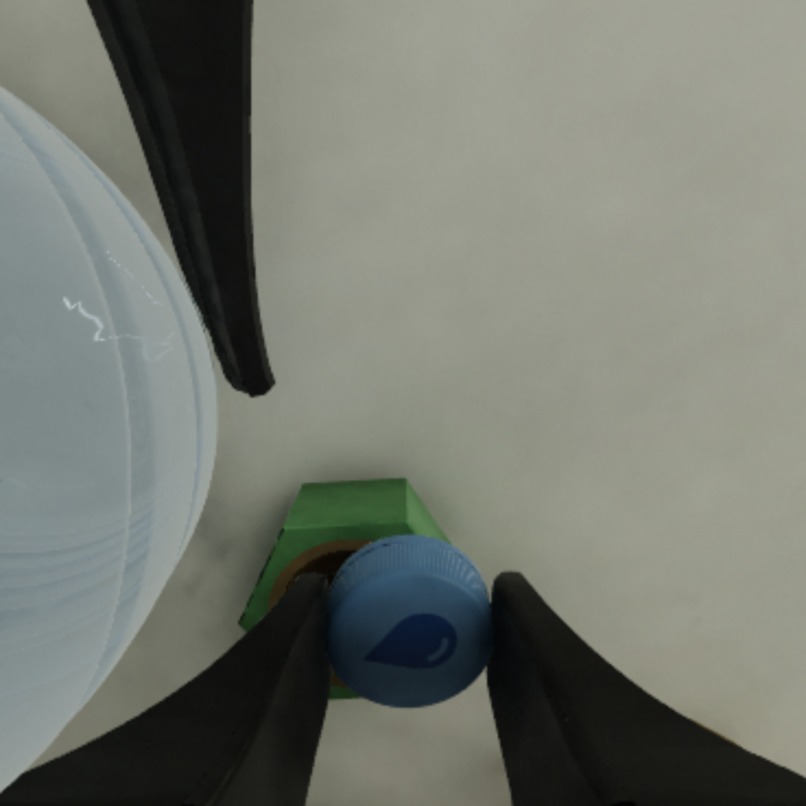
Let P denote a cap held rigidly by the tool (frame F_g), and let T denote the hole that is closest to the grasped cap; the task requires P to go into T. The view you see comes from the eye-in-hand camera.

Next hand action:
Tilt the cap's rear end 3° towards the camera, pivoting on its leading end. Shift the cap 10.9 mm left and 8.7 mm away from the camera. Then slide it straight in.
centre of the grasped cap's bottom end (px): (408,605)
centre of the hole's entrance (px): (355,617)
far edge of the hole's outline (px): (353,678)
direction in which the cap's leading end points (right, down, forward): [-0.06, -0.43, 0.90]
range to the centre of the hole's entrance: 13.2 cm
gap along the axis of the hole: 9.1 mm
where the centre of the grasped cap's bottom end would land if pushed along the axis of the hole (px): (407,583)
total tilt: 3°
